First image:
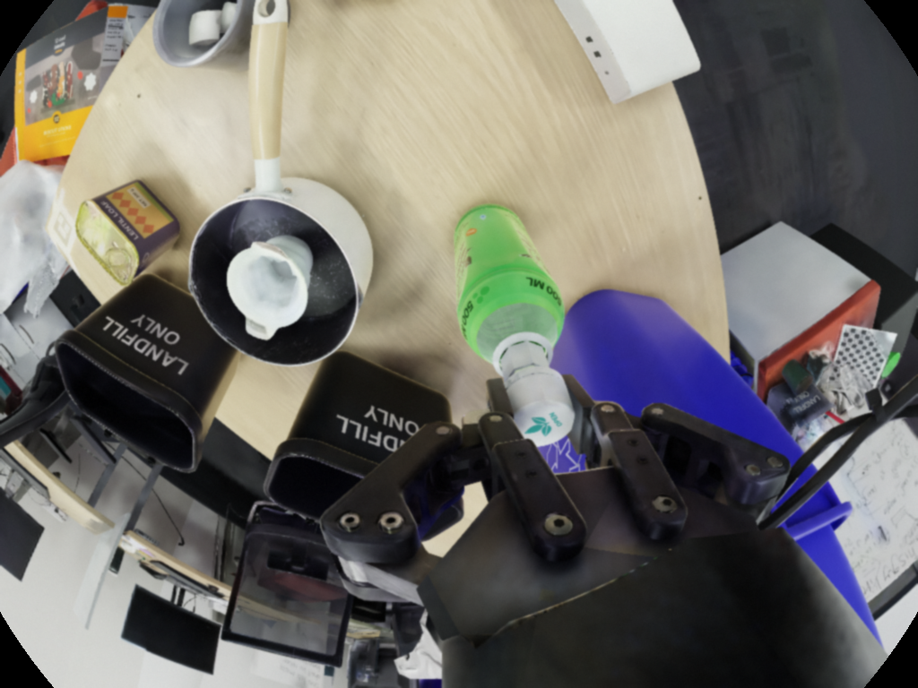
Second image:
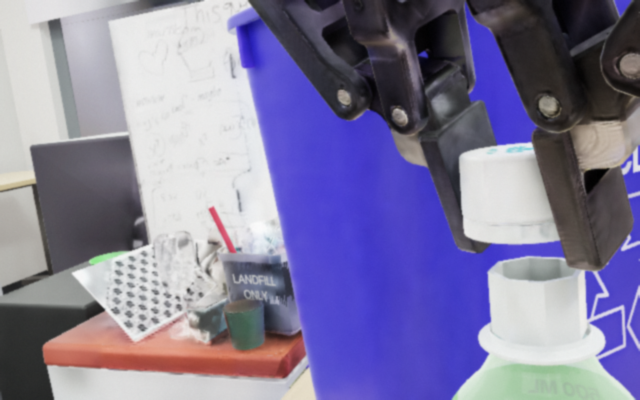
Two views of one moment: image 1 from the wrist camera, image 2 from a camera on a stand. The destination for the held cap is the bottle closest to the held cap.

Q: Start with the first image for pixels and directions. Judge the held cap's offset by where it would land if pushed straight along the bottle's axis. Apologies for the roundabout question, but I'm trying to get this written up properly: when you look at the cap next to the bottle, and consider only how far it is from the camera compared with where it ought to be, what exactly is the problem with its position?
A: It's too close to the camera

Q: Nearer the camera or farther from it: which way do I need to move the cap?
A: Farther from it.

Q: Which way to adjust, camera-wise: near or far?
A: Far.
